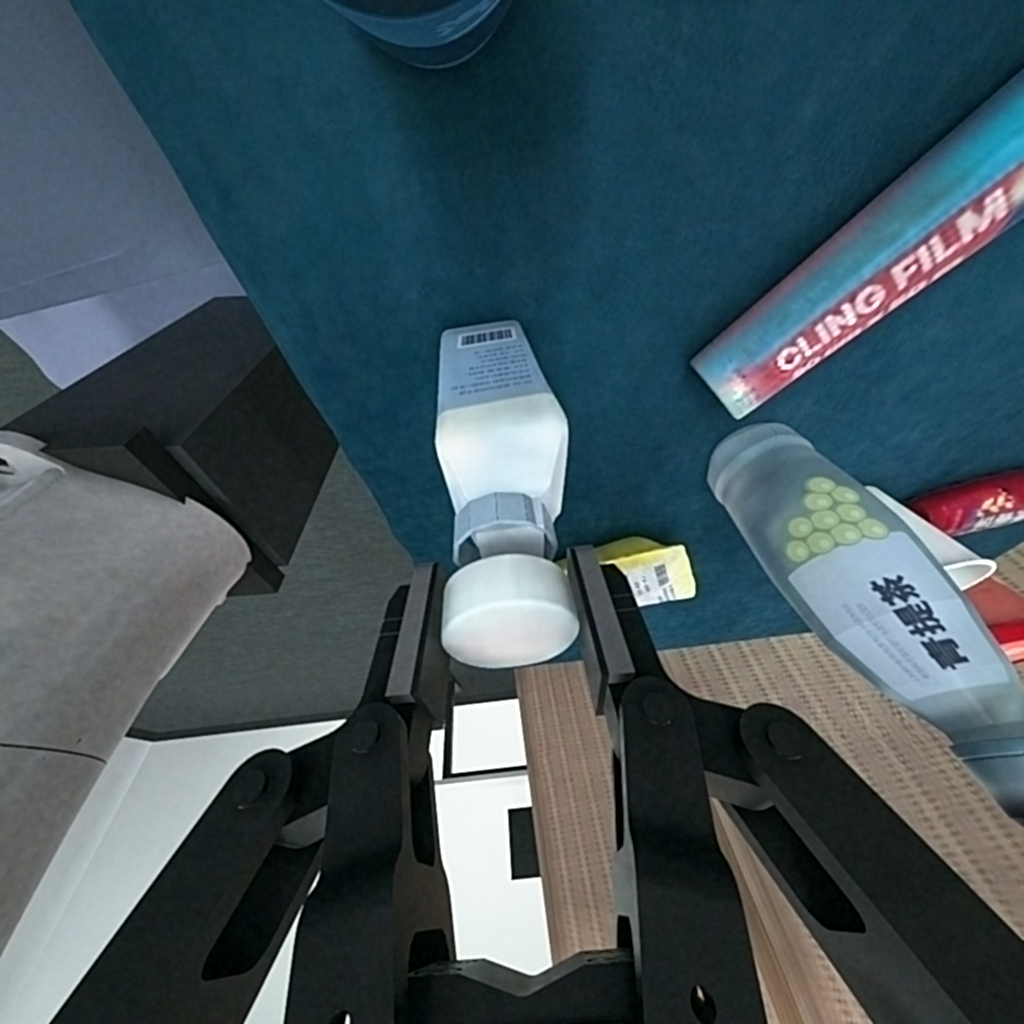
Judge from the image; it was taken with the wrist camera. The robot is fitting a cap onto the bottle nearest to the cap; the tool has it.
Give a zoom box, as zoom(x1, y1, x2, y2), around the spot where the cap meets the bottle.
zoom(420, 470, 610, 660)
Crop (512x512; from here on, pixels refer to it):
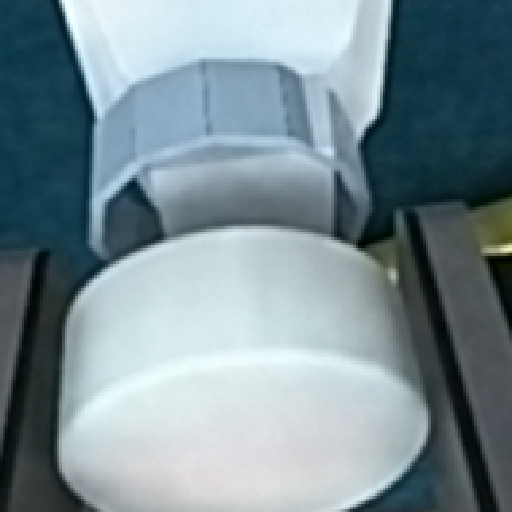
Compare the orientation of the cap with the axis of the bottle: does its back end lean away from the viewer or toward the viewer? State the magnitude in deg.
3.0 deg toward
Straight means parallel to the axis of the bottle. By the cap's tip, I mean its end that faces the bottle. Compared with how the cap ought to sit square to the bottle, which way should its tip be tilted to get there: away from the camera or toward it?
Toward it
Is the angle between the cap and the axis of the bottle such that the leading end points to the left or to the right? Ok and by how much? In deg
0.5 deg right
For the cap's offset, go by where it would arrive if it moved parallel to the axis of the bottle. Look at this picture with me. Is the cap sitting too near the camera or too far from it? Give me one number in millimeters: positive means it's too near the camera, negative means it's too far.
-2 mm
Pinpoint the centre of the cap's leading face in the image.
[236, 332]
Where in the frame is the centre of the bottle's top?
[231, 225]
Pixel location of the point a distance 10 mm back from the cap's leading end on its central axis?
[242, 420]
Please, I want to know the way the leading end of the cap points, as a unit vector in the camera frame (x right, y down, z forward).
[-0.07, -0.70, 0.71]
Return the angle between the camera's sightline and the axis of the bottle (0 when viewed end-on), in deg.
54.5
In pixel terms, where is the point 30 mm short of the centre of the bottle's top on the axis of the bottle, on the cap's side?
[254, 493]
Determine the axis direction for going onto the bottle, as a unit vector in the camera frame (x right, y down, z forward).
[-0.08, -0.74, 0.67]
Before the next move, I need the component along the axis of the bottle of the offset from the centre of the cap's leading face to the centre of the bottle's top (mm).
12
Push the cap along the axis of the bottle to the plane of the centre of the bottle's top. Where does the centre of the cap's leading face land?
[228, 236]
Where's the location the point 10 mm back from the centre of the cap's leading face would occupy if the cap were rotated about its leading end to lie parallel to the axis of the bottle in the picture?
[243, 423]
